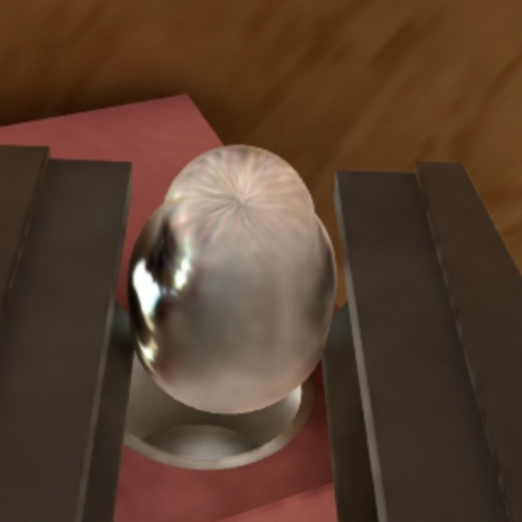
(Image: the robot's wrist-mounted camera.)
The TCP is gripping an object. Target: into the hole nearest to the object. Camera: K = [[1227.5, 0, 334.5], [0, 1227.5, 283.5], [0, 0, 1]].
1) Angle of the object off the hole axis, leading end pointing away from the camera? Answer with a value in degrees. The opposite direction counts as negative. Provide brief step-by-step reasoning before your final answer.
If it were straight, the object would be seen about 46° from end-on
It's seen about 19° from end-on
Its rear end leans 46 - 19 = 27° toward the camera, so its leading end points away from the camera
Final answer: 27
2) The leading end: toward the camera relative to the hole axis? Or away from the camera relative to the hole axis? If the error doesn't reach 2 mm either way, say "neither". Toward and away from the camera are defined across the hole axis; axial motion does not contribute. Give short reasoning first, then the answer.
Leading end at (229, 326), hole at (205, 385)
Gap along the axis ≈ 10.5 mm
Pushed straight in, it lands at (223, 396)
Its miss has a component of 9.6 px toward the camera
Scale that way ≈ 6.89 px/mm
Offset = 9.6 / 6.89 = 1.4 mm
Final answer: neither
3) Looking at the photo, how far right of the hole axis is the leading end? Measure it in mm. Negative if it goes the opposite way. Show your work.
Leading end at (229, 326), hole at (205, 385)
Gap along the axis ≈ 10.5 mm
Pushed straight in, it lands at (223, 396)
Its miss has a component of 18.4 px right
Scale that way ≈ 9.37 px/mm
Offset = 18.4 / 9.37 = 2.0 mm
Final answer: 2.0
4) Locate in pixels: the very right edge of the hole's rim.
(301, 392)
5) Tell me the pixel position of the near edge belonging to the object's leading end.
(221, 419)
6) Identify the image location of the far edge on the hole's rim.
(211, 318)
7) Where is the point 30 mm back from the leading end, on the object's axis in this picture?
(247, 202)
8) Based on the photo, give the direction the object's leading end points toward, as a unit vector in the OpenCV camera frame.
[-0.13, 0.36, 0.93]
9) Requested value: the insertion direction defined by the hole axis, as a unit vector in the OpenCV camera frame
[-0.12, 0.74, 0.66]
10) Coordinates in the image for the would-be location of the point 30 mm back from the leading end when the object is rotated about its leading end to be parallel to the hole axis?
(251, 73)
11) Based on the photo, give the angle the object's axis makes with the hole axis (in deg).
27°
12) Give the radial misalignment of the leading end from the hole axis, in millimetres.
2.4 mm
